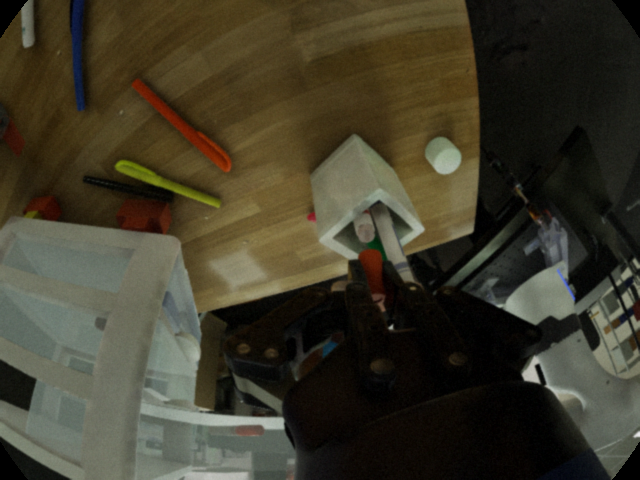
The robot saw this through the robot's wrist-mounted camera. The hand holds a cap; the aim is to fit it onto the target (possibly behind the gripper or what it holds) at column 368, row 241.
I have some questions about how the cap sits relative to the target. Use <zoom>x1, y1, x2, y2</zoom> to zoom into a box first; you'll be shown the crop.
<zoom>340, 190, 440, 290</zoom>
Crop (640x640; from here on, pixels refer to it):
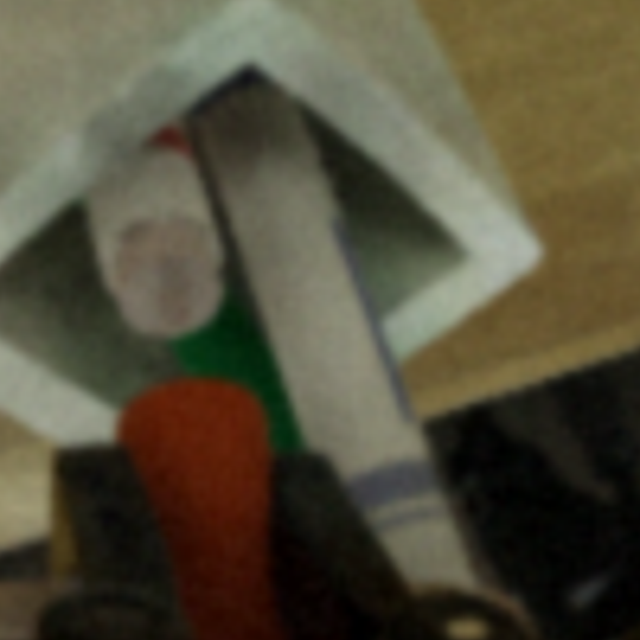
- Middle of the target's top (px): (180, 328)
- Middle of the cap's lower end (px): (190, 425)
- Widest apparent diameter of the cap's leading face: 152 px
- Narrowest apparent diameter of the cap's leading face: 95 px
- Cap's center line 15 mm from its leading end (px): (205, 543)
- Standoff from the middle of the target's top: 15.6 mm
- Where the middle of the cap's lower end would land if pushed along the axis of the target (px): (159, 317)
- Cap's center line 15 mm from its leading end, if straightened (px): (221, 542)
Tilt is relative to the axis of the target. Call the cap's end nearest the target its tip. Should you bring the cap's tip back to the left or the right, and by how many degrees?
The left, 5.8°
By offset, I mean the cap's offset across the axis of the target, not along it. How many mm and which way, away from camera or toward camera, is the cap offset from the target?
2.8 mm toward the camera.
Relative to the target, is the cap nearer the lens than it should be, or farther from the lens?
Nearer
